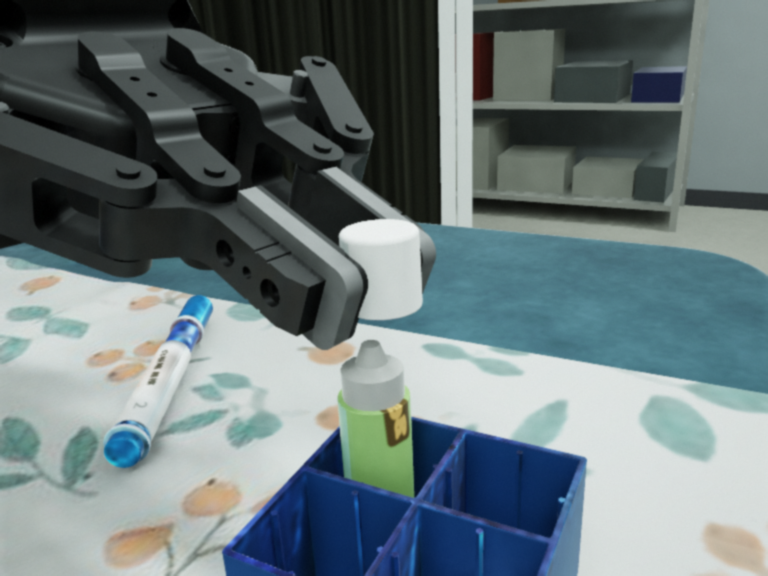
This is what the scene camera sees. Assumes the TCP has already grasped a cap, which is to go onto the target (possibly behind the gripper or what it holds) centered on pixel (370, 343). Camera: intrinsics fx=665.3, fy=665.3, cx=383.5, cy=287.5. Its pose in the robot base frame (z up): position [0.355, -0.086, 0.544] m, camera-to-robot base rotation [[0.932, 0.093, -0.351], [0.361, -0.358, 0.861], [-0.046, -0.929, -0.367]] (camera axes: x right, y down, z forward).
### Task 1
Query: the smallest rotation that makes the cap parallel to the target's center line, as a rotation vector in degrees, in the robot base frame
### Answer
[0, 1, 0]

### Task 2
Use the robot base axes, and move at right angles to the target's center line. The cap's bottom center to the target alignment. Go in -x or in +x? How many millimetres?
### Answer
-x, 3.5 mm

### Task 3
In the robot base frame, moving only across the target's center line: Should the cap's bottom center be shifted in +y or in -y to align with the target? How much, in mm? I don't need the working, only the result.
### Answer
-y, 0.9 mm

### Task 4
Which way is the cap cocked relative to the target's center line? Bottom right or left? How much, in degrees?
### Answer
Right, 1 degree
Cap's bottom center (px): (383, 305)
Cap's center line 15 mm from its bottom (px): (379, 243)
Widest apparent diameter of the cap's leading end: 77 px
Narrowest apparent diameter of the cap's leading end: 29 px
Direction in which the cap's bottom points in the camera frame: [0.06, 0.93, 0.35]
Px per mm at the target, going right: 4.2
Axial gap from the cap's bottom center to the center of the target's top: 9.9 mm
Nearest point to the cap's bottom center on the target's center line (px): (368, 305)
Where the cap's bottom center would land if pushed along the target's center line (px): (385, 344)
